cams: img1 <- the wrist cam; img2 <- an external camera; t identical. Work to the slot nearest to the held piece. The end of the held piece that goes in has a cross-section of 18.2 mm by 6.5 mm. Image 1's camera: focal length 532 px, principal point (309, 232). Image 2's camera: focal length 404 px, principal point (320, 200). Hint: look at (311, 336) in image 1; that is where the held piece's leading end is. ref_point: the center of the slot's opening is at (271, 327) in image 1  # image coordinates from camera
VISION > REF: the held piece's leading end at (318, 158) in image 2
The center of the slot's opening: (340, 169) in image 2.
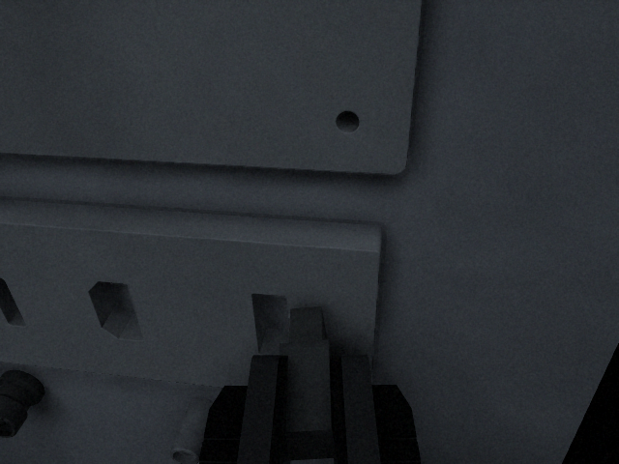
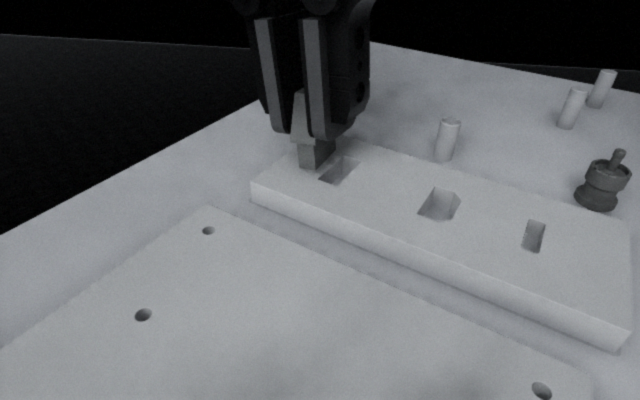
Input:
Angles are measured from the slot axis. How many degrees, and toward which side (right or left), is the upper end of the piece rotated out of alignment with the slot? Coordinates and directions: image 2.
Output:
6° to the left
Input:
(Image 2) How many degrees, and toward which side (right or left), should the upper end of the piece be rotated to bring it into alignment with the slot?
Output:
6° to the right
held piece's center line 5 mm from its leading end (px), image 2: (317, 146)
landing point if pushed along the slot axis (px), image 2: (318, 162)
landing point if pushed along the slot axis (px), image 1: (312, 330)
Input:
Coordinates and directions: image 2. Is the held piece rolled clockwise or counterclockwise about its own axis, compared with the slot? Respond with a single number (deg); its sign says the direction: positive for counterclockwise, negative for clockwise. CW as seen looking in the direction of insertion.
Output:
6
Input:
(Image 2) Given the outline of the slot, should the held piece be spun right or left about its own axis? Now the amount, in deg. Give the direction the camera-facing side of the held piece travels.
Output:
6° left
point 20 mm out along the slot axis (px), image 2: (344, 118)
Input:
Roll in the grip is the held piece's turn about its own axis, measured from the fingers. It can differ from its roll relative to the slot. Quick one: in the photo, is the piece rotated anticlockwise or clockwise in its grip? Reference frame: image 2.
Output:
It's rotated anticlockwise in its grip.
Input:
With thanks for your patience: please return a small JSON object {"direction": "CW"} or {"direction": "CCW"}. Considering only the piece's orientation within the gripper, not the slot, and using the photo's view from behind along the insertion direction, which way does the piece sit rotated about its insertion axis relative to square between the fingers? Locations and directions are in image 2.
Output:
{"direction": "CCW"}
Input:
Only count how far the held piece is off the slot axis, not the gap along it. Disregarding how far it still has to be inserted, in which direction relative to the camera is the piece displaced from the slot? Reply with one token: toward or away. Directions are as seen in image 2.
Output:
away
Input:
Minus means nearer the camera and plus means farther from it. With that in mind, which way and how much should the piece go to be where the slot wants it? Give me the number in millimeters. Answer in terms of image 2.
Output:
-4 mm
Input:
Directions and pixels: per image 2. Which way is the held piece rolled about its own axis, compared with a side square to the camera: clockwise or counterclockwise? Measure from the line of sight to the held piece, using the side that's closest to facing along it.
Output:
clockwise
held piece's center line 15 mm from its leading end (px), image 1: (311, 395)
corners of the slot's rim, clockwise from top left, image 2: (317, 178), (343, 155), (361, 161), (336, 185)
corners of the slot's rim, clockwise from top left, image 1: (251, 293), (286, 296), (290, 358), (258, 354)
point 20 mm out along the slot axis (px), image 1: (250, 403)
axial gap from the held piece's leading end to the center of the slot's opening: 2 mm
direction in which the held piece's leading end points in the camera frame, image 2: [0.07, 0.85, 0.52]
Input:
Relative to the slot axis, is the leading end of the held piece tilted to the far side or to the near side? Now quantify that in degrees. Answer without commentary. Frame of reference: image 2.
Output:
5° to the near side
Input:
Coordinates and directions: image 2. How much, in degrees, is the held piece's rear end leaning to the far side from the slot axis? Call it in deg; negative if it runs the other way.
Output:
5
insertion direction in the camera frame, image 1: [0.15, -0.59, 0.79]
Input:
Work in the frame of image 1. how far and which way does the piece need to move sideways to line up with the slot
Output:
9 mm left
